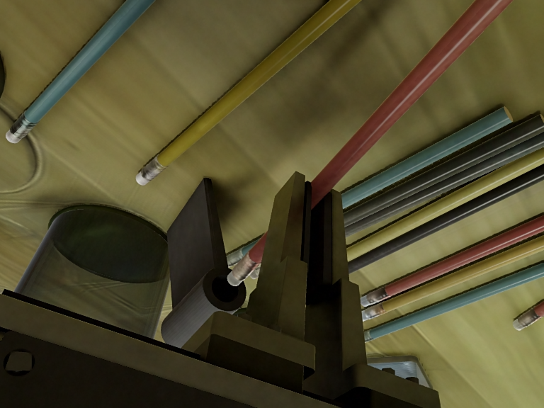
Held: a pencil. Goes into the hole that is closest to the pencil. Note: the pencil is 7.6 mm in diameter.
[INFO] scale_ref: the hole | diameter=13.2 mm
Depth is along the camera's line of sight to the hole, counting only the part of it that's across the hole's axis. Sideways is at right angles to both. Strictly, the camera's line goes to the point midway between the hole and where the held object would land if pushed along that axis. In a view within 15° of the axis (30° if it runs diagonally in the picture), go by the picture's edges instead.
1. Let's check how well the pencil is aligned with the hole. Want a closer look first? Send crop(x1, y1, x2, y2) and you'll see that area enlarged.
crop(180, 240, 280, 340)
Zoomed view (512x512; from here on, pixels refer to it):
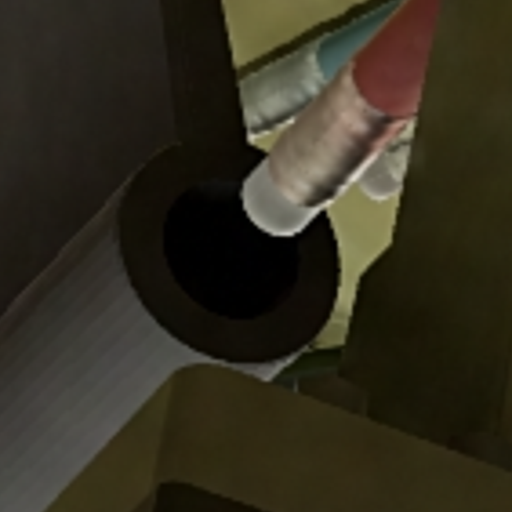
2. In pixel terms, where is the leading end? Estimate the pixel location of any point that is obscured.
(271, 206)
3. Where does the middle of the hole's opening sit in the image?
(232, 248)
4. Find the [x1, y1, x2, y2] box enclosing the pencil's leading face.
[237, 173, 305, 239]
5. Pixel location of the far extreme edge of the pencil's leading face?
(293, 186)
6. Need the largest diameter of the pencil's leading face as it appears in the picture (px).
74
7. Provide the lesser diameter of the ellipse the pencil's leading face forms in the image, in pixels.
58
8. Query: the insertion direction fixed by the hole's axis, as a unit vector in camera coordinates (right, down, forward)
[-0.48, 0.52, 0.71]
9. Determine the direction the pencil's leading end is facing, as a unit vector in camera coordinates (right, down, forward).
[-0.49, 0.57, 0.66]
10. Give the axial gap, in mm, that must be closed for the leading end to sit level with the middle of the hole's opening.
2.7 mm
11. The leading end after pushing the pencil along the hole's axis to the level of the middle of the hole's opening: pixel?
(259, 218)
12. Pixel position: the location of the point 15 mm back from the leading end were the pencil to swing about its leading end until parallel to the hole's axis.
(346, 135)
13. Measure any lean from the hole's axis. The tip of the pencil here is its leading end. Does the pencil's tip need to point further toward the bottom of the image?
No
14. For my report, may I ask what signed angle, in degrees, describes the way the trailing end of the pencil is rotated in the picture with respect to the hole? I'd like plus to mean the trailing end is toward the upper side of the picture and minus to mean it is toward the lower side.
+2°
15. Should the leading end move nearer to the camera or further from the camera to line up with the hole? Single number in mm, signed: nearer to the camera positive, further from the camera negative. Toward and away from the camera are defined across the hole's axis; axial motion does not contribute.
4.2
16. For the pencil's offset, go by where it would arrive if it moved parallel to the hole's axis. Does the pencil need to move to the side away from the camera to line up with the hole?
No
